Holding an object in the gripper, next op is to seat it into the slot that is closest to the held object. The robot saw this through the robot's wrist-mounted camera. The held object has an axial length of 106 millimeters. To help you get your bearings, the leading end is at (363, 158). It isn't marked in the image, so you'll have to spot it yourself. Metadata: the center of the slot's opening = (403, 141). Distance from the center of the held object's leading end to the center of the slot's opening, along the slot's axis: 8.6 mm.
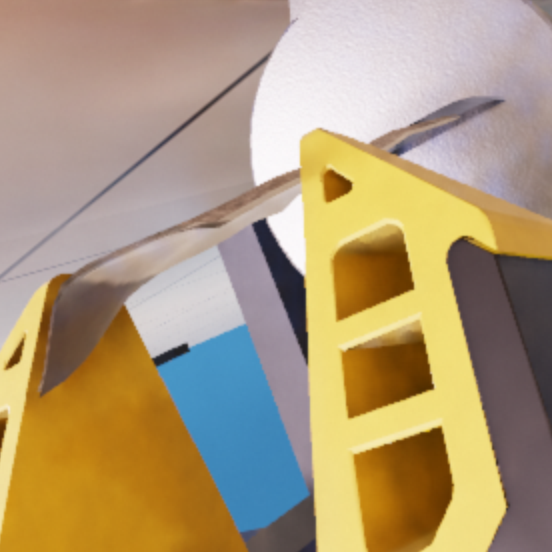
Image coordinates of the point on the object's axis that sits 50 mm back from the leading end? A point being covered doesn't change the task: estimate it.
(276, 201)
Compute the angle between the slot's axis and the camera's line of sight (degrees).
21°
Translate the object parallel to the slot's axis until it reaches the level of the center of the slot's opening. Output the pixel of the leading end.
(376, 157)
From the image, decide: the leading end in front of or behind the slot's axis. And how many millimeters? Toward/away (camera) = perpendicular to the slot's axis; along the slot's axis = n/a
behind, 8 mm
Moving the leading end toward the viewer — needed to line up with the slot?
yes
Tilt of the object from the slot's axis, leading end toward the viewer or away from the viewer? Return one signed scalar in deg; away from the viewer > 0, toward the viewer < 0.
3
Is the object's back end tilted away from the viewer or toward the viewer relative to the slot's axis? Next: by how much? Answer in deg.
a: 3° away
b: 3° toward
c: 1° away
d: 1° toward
b
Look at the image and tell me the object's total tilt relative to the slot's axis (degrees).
8°
